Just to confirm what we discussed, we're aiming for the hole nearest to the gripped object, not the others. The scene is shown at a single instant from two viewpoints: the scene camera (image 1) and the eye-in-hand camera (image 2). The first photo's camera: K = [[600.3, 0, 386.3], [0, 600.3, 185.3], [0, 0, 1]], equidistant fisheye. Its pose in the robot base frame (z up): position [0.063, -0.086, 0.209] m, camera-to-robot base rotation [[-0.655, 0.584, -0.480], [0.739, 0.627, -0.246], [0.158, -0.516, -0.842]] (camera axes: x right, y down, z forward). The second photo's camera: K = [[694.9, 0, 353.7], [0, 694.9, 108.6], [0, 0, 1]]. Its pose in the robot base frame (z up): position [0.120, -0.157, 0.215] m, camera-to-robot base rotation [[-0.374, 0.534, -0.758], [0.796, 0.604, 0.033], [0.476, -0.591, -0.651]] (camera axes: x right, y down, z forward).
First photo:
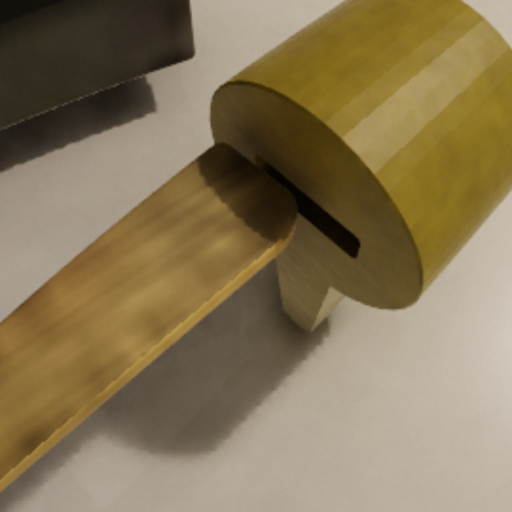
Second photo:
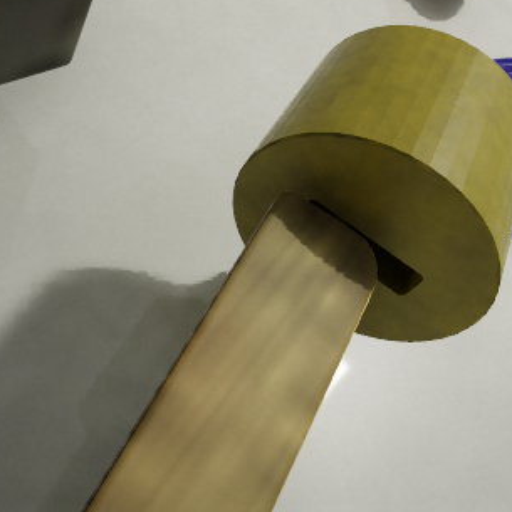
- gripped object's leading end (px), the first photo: [270, 179]
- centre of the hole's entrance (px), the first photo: [304, 206]
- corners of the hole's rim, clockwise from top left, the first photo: [254, 151], [361, 241], [355, 261], [255, 175]
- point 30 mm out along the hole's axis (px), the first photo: [210, 293]
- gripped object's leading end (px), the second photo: [335, 225]
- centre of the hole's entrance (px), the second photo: [358, 248]
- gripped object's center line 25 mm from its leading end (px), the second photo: [289, 305]
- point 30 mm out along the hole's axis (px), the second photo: [308, 352]
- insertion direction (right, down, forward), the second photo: [0.34, -0.56, 0.76]
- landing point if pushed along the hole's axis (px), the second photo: [339, 217]
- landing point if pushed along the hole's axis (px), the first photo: [278, 172]
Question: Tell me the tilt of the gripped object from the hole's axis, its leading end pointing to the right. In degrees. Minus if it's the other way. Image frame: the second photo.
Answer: 1
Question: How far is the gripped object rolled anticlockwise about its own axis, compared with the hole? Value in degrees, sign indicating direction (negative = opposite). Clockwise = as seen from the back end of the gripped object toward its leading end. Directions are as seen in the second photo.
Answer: -1
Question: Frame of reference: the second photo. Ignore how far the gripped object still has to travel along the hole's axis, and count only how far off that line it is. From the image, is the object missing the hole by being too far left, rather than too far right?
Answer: Yes
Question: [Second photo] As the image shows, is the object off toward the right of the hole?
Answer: No
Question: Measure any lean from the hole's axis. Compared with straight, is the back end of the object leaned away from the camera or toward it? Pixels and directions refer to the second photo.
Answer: Toward the camera
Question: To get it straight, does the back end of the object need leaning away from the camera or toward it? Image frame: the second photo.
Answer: Away from the camera
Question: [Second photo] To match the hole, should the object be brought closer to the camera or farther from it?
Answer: Farther
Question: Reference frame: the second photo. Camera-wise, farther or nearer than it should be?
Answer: Nearer
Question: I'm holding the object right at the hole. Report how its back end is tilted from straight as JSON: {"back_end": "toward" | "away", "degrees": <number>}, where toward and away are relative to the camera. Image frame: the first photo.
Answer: {"back_end": "toward", "degrees": 2}
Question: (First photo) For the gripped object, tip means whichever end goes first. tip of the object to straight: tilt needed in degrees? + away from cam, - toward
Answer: -2°
